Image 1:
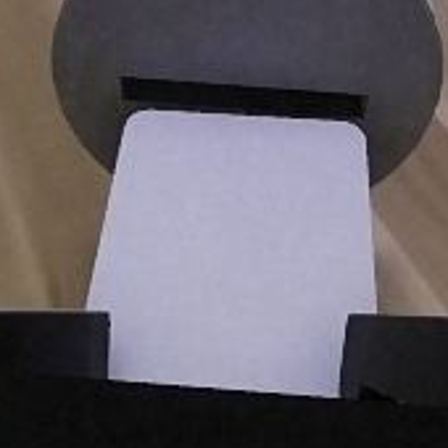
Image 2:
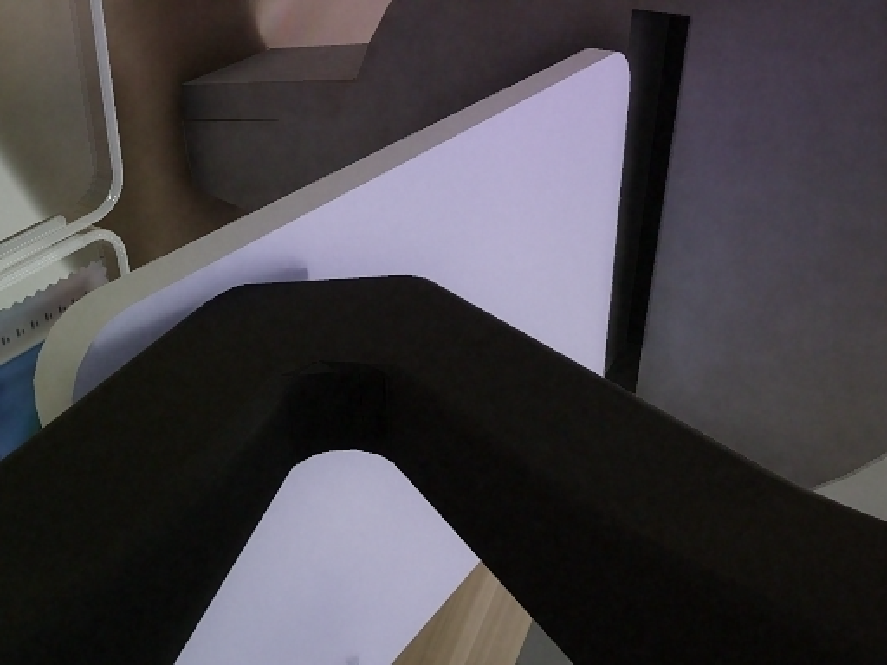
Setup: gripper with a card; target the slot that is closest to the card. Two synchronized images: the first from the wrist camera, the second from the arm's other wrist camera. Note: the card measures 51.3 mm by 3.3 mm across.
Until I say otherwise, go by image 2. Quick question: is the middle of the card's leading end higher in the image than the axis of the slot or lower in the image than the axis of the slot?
lower

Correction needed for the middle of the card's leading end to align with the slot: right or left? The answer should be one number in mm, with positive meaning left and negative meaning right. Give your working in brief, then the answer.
Leading end at [601, 251], slot at [632, 233]
Gap along the axis ≈ 5.2 mm
Pushed straight in, it lands at [614, 235]
Its miss has a component of 17.3 px left
Scale that way ≈ 7.73 px/mm
Offset = 17.3 / 7.73 = 2.2 mm
Final answer: -2.2

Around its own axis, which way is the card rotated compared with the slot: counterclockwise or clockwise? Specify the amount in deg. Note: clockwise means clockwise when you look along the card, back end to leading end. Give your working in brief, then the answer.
Across its leading end, its midline runs from [589, 248] to [614, 254]
Matched to the slot, that would run from [589, 247] to [614, 254]
So it's rolled about 2° counterclockwise
Final answer: counterclockwise, 2 degrees

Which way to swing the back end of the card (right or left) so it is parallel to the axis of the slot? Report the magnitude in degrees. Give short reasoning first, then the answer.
Leading end at [601, 251]
50 mm back along its center line: [355, 463]
If it were straight, that would be at [412, 486]
The difference has a component of 62.3 px left
At about 10.76 px/mm, that's 62.3 / 10.76 = 5.8 mm
Its back end leans asin(5.8 / 50) = 7° that way, so its leading end points right
Final answer: right, 7 degrees
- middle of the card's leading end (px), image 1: [245, 120]
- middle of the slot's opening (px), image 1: [243, 97]
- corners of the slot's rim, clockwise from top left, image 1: [120, 76], [369, 95], [363, 118], [122, 100]
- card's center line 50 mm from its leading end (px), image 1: [229, 329]
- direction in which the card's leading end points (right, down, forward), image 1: [0.08, -0.81, 0.58]
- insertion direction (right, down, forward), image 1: [0.07, -0.74, 0.67]
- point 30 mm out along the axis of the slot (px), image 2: [546, 344]
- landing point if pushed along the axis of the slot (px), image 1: [246, 105]
